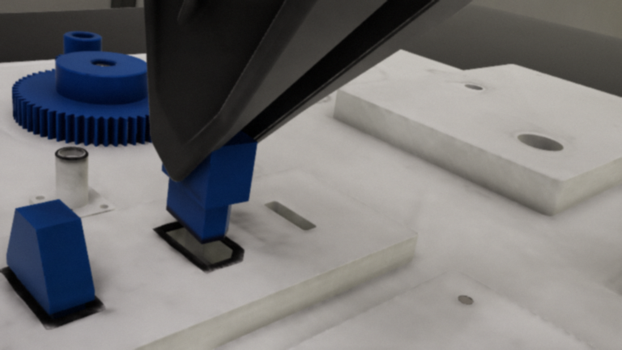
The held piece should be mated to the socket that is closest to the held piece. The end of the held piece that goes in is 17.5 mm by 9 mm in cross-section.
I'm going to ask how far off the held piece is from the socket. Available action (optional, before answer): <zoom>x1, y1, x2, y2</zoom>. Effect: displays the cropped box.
<zoom>90, 100, 290, 300</zoom>
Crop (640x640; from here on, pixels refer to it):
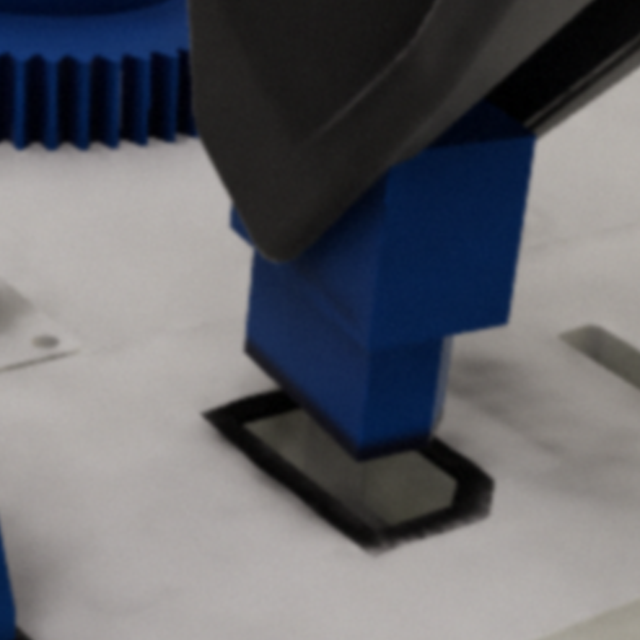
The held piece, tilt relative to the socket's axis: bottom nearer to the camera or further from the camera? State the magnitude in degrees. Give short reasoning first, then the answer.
If it were straight, the held piece would be seen about 61° from end-on
It's seen about 61° from end-on
Its rear end leans 61 - 61 = 0°
Answer: 0°
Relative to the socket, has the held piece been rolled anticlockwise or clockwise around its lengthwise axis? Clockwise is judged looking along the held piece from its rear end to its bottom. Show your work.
Across its bottom, its midline runs from x=298, y=405 to x=403, y=383
Matched to the socket, that would run from x=300, y=407 to x=400, y=381
So it's rolled about 5° clockwise
Answer: clockwise
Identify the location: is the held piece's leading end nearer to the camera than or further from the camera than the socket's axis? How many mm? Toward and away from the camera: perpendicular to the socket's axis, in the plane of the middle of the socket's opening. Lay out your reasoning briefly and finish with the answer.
Bottom at x=351, y=394, socket at x=358, y=455
Gap along the axis ≈ 4.1 mm
Pushed straight in, it lands at x=347, y=441
Its miss has a component of 13.7 px further from the camera
Scale that way ≈ 6.66 px/mm
Offset = 13.7 / 6.66 = 2.1 mm
Answer: further, 2.1 mm
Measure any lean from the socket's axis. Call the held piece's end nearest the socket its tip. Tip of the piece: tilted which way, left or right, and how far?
2° to the left
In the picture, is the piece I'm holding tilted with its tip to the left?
Yes
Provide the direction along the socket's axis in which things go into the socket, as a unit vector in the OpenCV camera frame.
[-0.14, 0.91, 0.40]
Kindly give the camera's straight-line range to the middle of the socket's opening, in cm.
16.0 cm
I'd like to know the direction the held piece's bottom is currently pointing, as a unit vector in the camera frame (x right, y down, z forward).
[-0.17, 0.90, 0.40]
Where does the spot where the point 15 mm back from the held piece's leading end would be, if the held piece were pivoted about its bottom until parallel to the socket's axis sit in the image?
x=366, y=211
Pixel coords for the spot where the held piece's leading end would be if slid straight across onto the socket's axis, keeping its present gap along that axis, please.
x=362, y=408
